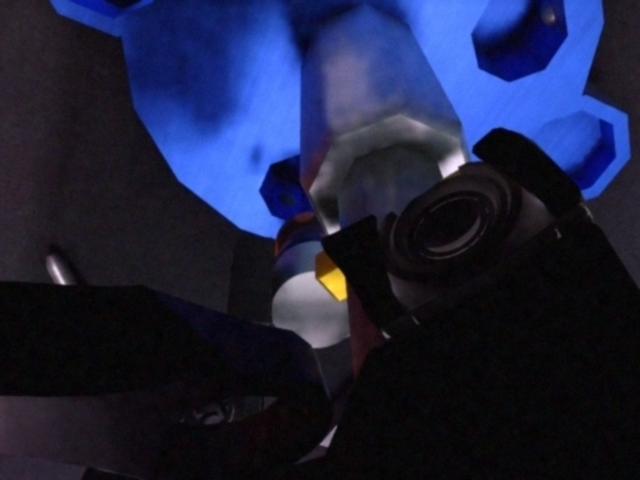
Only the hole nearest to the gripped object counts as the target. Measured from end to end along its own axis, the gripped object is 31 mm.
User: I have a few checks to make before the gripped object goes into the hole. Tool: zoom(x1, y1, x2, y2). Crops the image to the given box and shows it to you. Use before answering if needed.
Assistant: zoom(130, 60, 480, 410)
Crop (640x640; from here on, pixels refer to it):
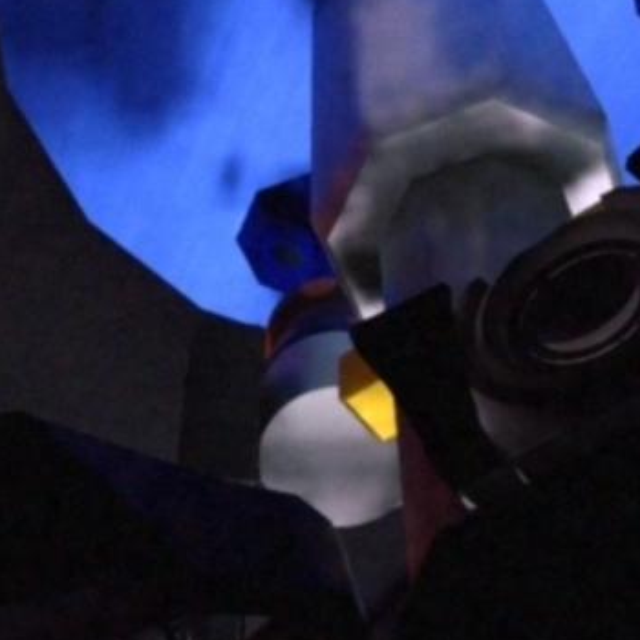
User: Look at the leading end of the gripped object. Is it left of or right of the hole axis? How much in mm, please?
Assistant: Right, 2.6 mm
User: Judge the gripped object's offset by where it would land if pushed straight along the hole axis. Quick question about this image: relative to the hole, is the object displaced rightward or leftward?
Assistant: It's displaced rightward.
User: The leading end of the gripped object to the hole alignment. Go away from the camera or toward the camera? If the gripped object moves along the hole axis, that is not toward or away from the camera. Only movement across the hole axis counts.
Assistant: Toward
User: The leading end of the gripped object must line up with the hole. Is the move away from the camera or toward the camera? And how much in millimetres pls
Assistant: Toward, 11.5 mm
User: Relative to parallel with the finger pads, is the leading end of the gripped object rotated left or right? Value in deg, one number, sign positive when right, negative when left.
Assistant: 0
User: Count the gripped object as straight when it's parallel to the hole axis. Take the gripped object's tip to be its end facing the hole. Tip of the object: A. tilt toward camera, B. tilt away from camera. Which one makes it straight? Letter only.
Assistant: A
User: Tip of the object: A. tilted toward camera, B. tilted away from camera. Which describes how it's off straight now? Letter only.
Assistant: B
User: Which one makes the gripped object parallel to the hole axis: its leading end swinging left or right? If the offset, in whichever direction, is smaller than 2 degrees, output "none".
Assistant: none
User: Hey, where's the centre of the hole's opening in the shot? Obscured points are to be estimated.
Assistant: (312, 239)
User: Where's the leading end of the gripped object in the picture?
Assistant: (332, 334)
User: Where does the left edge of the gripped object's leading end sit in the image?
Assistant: (265, 335)
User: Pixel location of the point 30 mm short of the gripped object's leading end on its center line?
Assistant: (340, 454)
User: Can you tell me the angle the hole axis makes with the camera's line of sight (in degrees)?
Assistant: 31 degrees
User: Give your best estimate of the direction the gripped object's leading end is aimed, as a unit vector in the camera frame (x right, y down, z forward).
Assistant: [-0.04, -0.43, 0.90]
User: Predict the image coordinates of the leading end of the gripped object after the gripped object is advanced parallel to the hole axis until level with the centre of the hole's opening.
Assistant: (332, 310)
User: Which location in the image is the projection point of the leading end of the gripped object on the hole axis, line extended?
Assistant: (312, 261)
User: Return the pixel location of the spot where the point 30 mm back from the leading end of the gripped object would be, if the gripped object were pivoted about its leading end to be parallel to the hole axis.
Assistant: (336, 493)
